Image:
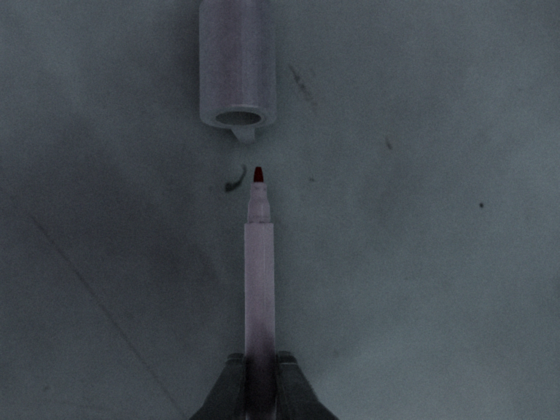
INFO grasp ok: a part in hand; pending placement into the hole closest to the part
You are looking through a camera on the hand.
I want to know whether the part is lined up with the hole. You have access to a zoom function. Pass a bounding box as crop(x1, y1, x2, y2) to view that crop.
crop(140, 80, 350, 290)
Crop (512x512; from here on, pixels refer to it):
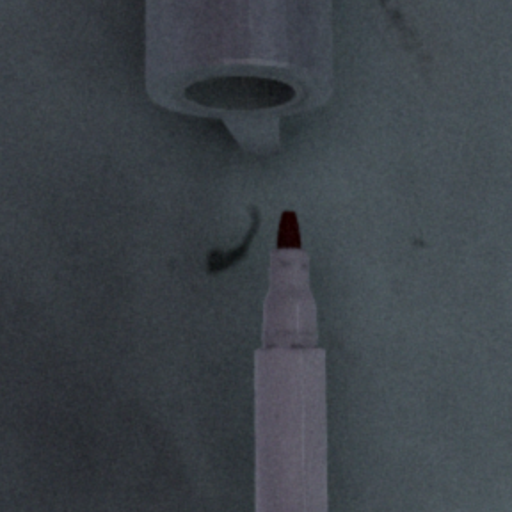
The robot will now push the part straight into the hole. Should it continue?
Not yet. Shift the part 6.1 mm to the left and 2.3 mm nearer to the camera. Then slide it straight in.
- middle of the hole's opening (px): [240, 94]
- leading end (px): [288, 211]
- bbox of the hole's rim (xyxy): [184, 76, 295, 109]
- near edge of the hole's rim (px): [238, 76]
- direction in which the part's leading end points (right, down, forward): [-0.01, -1.00, 0.10]
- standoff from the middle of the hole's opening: 15.1 mm
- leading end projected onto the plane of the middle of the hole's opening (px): [286, 98]
